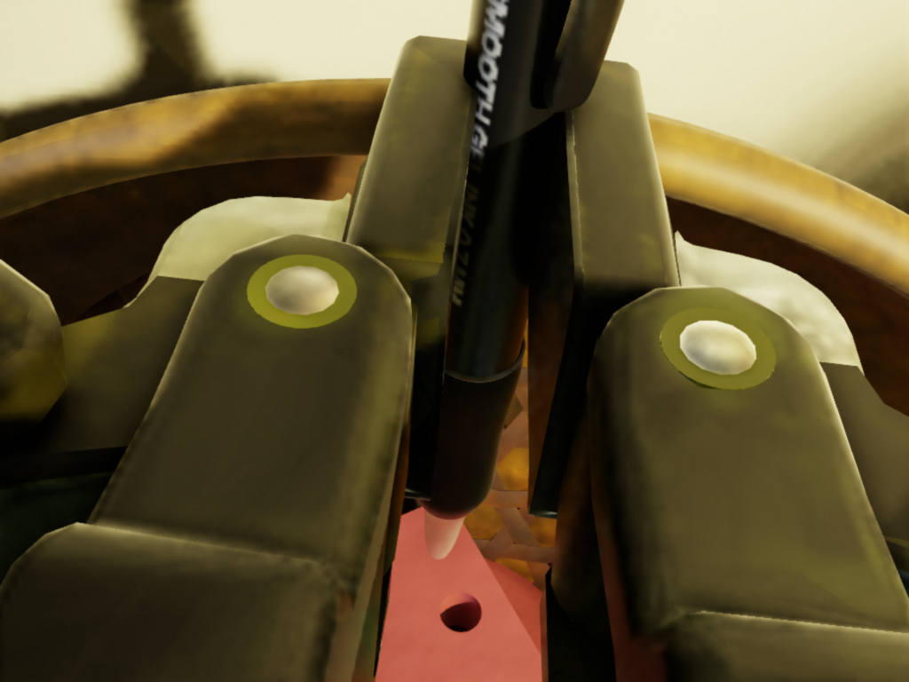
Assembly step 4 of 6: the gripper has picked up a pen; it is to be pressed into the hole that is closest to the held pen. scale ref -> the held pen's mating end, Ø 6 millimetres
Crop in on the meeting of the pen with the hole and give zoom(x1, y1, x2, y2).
zoom(280, 382, 580, 682)
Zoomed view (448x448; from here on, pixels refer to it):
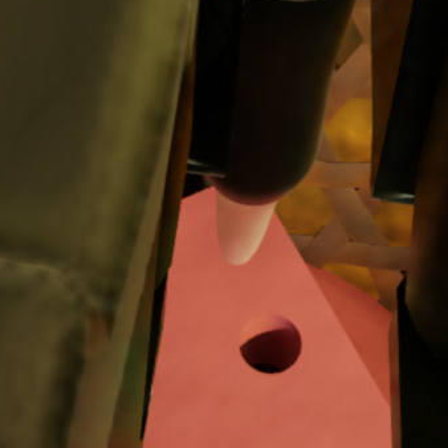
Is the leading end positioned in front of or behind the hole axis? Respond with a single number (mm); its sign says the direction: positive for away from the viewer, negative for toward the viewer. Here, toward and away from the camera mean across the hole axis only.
0
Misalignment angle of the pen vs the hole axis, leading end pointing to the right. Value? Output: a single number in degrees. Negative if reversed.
-2
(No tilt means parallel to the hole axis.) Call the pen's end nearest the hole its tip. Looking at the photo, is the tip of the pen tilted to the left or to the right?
To the left.
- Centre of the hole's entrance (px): (270, 343)
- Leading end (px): (236, 252)
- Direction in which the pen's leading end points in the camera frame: [-0.09, 0.61, 0.79]
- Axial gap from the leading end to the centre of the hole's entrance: 20 mm
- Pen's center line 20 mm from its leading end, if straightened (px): (247, 146)
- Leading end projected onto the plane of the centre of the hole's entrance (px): (227, 337)
